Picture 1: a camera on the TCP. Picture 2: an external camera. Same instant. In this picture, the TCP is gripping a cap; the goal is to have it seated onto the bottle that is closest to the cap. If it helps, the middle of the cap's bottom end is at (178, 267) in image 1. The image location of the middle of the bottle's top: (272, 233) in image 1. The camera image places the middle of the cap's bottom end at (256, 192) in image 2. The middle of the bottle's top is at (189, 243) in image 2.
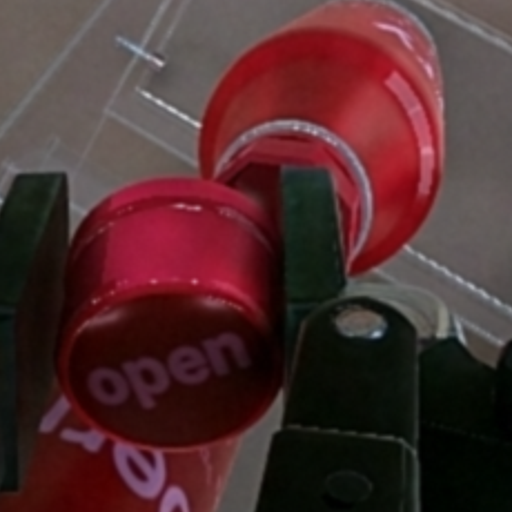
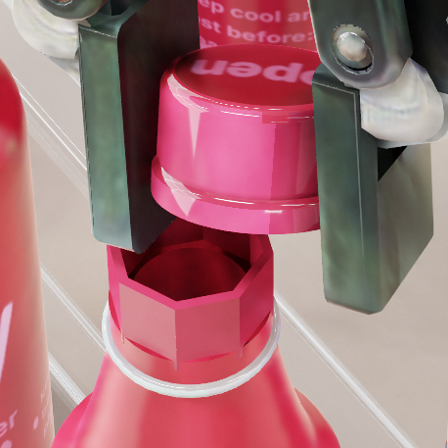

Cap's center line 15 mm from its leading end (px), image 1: (171, 356)
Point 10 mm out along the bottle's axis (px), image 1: (261, 251)
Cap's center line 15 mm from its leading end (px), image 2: (263, 90)
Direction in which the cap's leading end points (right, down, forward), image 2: [-0.05, 0.93, 0.37]
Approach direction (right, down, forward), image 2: [0.02, 0.64, 0.76]
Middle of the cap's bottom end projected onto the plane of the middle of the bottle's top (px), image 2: (257, 263)
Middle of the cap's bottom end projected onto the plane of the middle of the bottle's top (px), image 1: (202, 236)
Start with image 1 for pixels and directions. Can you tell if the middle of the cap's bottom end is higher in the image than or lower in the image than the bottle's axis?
Lower
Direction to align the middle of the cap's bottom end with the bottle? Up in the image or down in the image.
Up
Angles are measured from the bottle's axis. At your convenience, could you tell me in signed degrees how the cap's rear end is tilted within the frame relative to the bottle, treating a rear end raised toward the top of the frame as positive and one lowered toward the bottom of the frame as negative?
-27°
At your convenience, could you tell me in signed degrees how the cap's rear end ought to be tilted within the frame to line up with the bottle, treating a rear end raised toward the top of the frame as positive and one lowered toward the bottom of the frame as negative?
+27°
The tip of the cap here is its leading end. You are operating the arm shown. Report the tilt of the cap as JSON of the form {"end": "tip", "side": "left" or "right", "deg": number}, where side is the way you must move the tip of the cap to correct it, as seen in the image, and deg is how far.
{"end": "tip", "side": "right", "deg": 9}
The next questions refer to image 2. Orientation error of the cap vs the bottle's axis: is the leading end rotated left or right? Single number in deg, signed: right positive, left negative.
-4
